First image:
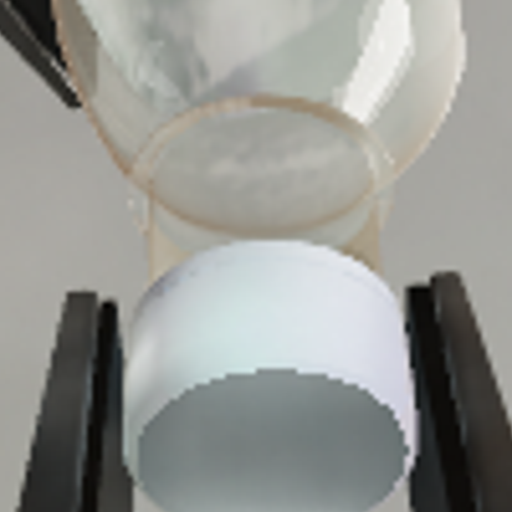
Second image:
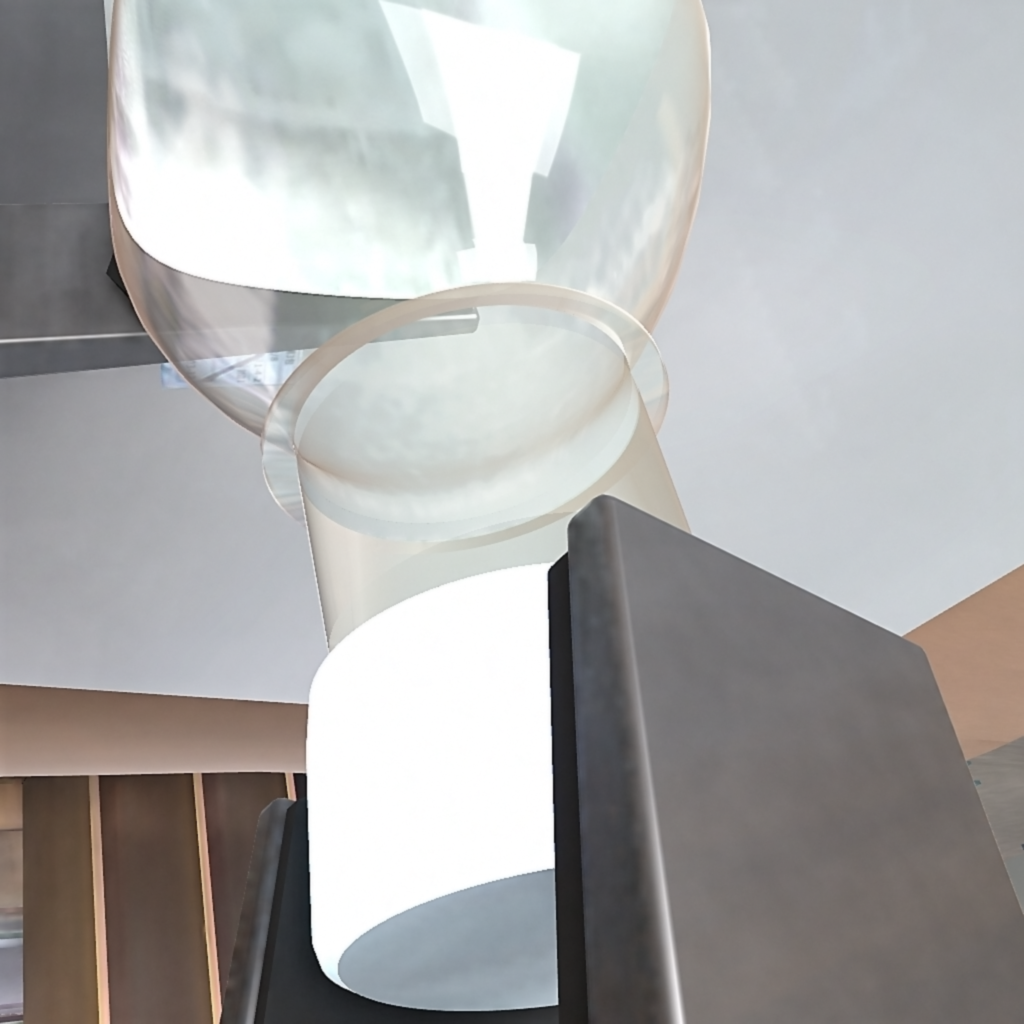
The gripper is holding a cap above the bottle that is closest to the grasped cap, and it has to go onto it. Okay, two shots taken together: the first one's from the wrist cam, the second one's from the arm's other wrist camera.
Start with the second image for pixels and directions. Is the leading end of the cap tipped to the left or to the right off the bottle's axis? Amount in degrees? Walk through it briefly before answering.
Leading end at [537, 691]
10 mm back along its center line: [555, 805]
If it were straight, that would be at [568, 807]
The difference has a component of 11.8 px to the left
At about 12.86 px/mm, that's 11.8 / 12.86 = 0.9 mm
Its rear end leans asin(0.9 / 10) = 5° that way, so its leading end points to the right
=> 5° right

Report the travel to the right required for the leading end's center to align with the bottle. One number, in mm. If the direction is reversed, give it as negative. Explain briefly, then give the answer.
Leading end at [537, 691], bottle at [519, 620]
Gap along the axis ≈ 6.7 mm
Pushed straight on, it lands at [518, 620]
Its miss has a component of 0.8 px to the left
Scale that way ≈ 11.61 px/mm
Offset = 0.8 / 11.61 = 0.1 mm
=> +0.1

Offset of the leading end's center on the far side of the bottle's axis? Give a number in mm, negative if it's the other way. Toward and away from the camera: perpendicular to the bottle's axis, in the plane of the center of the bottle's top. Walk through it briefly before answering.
The second image: leading end at [537, 691], bottle at [519, 620]
The first image: leading end at [266, 341], bottle at [265, 302]
Let g be the gap along the axis, d the offset away from the second image's camera, and s the offset to the right in the second image
s ≈ -0.1 mm
In the second image it looks 6.0 mm out along the axis: 0.9 g + 0.43 d = 6.0
In the first image it looks 0.0 mm across the axis (right is positive): -0.74 d + 0.68 s = 0.0
Solving: g = 6.7 mm, d = -0.1 mm
=> -0.1

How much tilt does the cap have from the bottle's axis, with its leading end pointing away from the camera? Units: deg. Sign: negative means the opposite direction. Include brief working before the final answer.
If it were straight, the cap would be seen about 68° from end-on
It's seen about 63° from end-on
Its rear end leans 68 - 63 = 5° nearer to the camera, so its leading end points further from the camera
=> +5
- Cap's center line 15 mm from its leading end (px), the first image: [270, 427]
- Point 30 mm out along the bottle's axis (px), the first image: [271, 492]
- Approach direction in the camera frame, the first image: [-0.02, -0.80, 0.60]
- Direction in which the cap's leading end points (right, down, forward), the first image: [-0.03, -0.71, 0.70]
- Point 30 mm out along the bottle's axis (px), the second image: [616, 985]
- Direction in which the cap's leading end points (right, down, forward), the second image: [-0.13, -0.79, 0.60]
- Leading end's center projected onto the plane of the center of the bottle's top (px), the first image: [265, 302]

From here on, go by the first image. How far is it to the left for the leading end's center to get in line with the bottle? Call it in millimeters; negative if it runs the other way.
0.0
